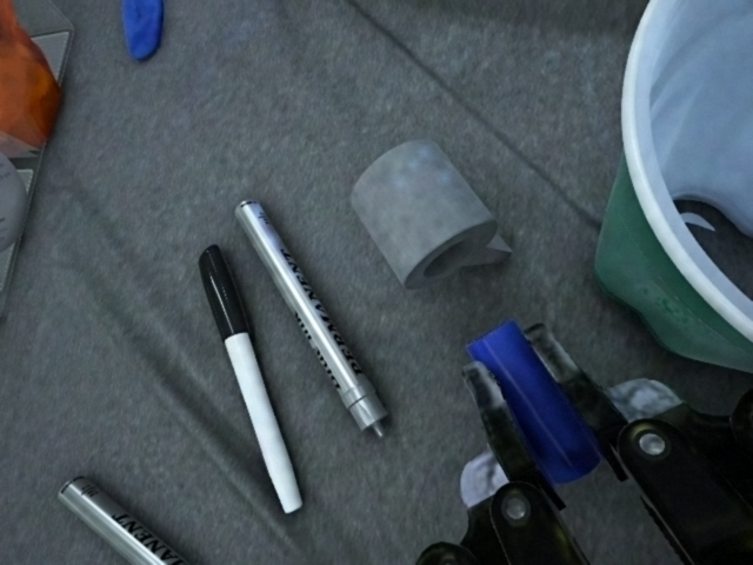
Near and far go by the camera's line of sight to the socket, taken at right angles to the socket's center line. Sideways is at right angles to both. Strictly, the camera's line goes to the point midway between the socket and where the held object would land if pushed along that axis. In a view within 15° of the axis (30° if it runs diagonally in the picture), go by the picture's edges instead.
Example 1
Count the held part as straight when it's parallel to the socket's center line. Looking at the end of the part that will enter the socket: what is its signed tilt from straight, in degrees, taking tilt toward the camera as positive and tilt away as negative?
6°

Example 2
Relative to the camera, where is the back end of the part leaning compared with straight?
Away from the camera

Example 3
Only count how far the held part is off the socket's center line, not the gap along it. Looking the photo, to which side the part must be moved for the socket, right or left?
Right

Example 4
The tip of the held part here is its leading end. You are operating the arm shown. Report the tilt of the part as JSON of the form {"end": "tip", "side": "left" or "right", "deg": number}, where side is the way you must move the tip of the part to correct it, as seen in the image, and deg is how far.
{"end": "tip", "side": "left", "deg": 2}

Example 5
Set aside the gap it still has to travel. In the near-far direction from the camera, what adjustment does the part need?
Move it farther from the camera.
